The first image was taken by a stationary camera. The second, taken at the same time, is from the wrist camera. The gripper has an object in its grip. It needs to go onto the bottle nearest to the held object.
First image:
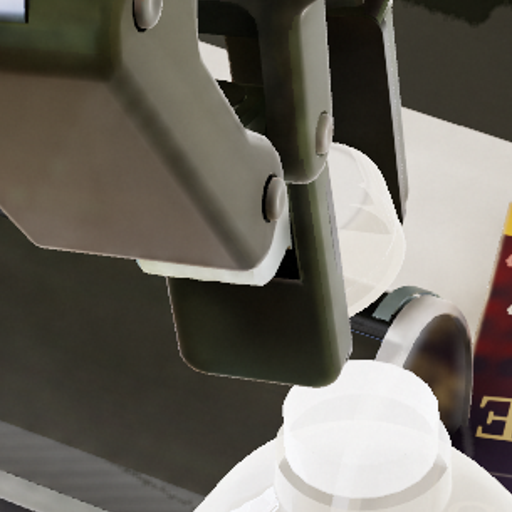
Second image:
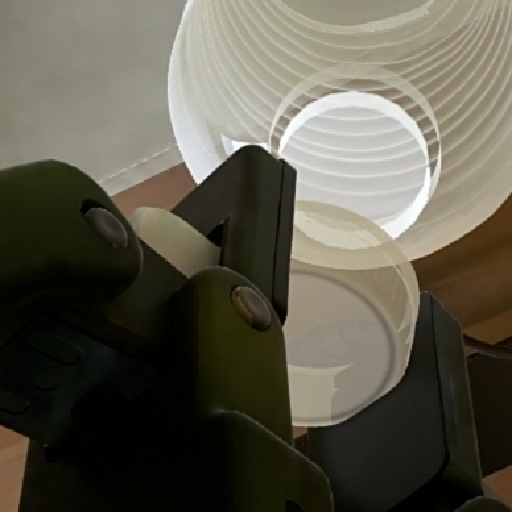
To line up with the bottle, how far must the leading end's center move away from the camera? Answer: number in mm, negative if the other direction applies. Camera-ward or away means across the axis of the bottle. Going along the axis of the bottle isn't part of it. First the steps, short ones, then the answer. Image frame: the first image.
The first image: leading end at (304, 264), bottle at (360, 410)
The second image: leading end at (309, 290), bottle at (352, 178)
Let g be the gap along the axis, d the offset away from the first image's camera, and s the offset to the right in the first image
s ≈ -7.3 mm
In the first image it looks 19.6 mm out along the axis: 0.73 g + 0.68 d + 0.01 s = 19.6
In the second image it looks -5.1 mm across the axis (right is positive): -0.89 d + 0.46 s = -5.1
Solving: g = 25.1 mm, d = 2.0 mm
Answer: -2.0

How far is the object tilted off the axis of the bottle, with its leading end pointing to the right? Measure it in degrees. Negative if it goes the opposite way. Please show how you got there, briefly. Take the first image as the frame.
Leading end at (304, 264)
10 mm back along its center line: (285, 208)
If it were straight, that would be at (302, 206)
The difference has a component of 17.0 px to the left
At about 7.6 px/mm, that's 17.0 / 7.6 = 2.2 mm
Its back end leans asin(2.2 / 10) = 13° that way, so its leading end points to the right
Answer: 13

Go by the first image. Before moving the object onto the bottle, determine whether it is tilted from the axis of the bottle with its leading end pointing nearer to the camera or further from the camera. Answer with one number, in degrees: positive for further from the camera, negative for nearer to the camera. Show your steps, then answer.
If it were straight, the object would be seen about 51° from end-on
It's seen about 51° from end-on
Its back end leans 51 - 51 = 0°
Answer: 0
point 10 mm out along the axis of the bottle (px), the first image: (360, 357)
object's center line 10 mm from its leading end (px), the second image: (298, 340)
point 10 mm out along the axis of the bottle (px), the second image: (351, 205)
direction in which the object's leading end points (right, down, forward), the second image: [0.17, -0.51, 0.85]
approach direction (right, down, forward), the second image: [0.08, -0.32, 0.94]
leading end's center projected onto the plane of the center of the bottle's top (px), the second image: (315, 214)
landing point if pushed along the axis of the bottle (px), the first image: (308, 402)
